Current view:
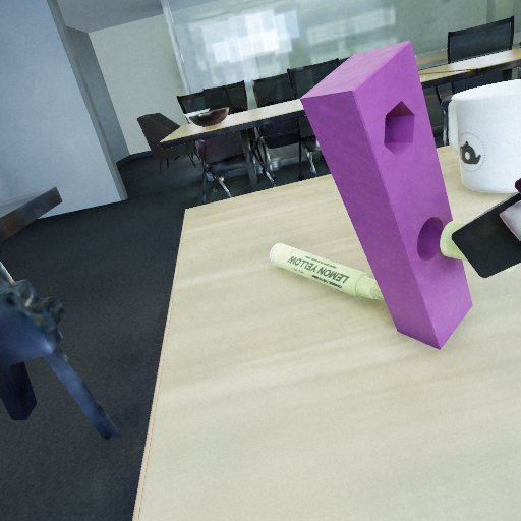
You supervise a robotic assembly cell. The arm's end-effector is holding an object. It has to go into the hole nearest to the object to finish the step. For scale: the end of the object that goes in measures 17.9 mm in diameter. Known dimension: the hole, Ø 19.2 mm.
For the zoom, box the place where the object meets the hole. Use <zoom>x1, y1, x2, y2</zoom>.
<zoom>380, 180, 490, 290</zoom>
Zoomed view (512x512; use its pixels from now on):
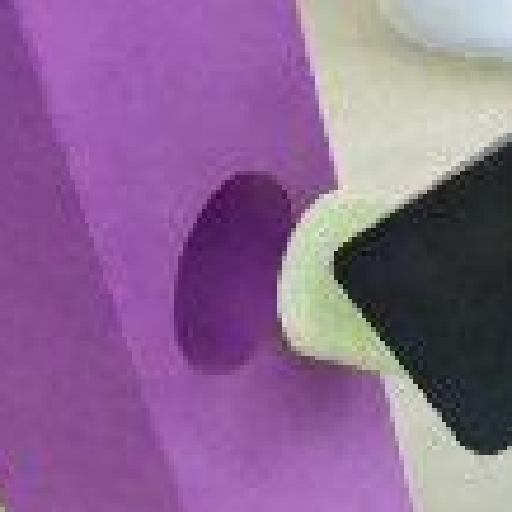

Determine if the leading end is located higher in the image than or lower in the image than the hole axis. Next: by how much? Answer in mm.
higher, 1.6 mm

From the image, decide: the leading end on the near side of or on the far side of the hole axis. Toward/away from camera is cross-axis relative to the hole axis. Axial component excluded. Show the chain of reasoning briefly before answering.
Leading end at (325, 274), hole at (236, 274)
Gap along the axis ≈ 1.2 mm
Pushed straight in, it lands at (313, 272)
Its miss has a component of 74.6 px to the far side
Scale that way ≈ 5.53 px/mm
Offset = 74.6 / 5.53 = 13.5 mm
Answer: far side

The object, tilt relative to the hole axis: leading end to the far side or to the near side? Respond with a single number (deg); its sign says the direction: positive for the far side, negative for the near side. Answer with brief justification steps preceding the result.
Leading end at (325, 274)
10 mm back along its center line: (429, 289)
If it were straight, that would be at (430, 294)
The difference has a component of 1.8 px to the near side
At about 5.13 px/mm, that's 1.8 / 5.13 = 0.4 mm
Its back end leans asin(0.4 / 10) = 2° that way, so its leading end points to the far side
Answer: 2
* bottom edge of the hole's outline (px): (210, 376)
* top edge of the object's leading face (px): (344, 191)
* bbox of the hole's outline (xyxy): [173, 170, 295, 376]
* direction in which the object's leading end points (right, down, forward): [-0.55, -0.19, 0.81]
